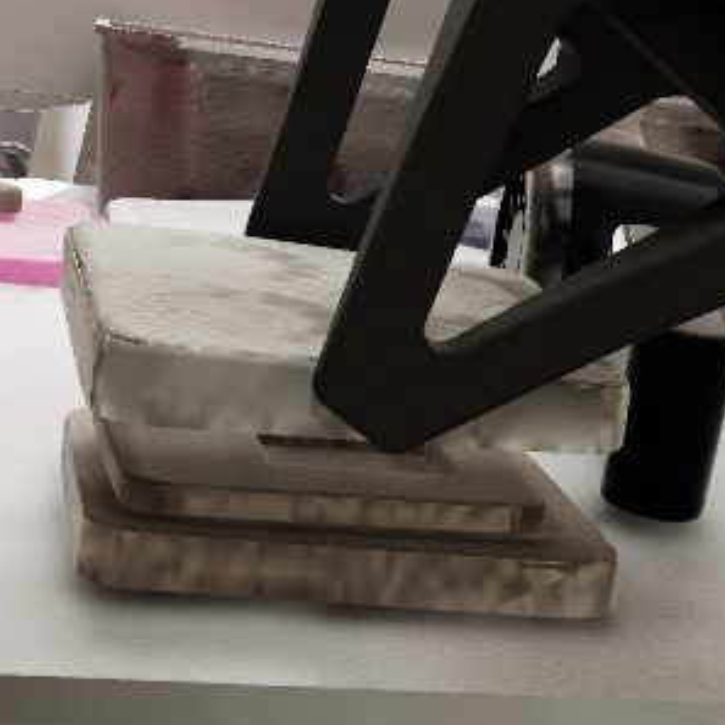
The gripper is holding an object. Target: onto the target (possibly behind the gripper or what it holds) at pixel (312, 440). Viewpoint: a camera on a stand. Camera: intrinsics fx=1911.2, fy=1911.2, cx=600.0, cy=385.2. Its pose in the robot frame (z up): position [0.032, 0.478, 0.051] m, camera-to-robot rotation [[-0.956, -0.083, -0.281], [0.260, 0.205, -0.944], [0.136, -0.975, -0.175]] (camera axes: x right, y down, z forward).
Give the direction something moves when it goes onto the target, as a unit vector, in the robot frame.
[0.00, 0.00, -1.00]

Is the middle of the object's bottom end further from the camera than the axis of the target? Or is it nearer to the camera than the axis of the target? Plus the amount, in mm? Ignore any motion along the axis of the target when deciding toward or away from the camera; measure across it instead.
26 mm nearer

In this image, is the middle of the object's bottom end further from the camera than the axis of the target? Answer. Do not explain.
No

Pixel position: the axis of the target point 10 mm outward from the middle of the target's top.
(319, 380)

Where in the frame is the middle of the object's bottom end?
(341, 360)

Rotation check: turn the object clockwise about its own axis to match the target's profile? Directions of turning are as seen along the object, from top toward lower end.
Yes

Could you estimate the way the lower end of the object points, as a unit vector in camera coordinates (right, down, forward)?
[-0.15, 0.96, 0.25]

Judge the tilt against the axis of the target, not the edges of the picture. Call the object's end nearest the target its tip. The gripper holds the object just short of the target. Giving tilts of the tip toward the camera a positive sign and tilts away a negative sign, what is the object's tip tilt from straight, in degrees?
-4°

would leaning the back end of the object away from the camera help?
yes

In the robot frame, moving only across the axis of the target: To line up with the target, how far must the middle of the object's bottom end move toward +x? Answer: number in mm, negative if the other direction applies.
-1

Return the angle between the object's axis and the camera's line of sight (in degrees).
75

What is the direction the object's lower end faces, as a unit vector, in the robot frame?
[-0.01, -0.08, -1.00]

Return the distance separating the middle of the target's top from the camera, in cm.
31.3 cm

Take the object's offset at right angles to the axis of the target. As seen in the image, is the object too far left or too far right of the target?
Too far right

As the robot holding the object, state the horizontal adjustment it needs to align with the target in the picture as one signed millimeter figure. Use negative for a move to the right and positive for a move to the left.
+3 mm

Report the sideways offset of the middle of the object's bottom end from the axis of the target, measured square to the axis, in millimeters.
26
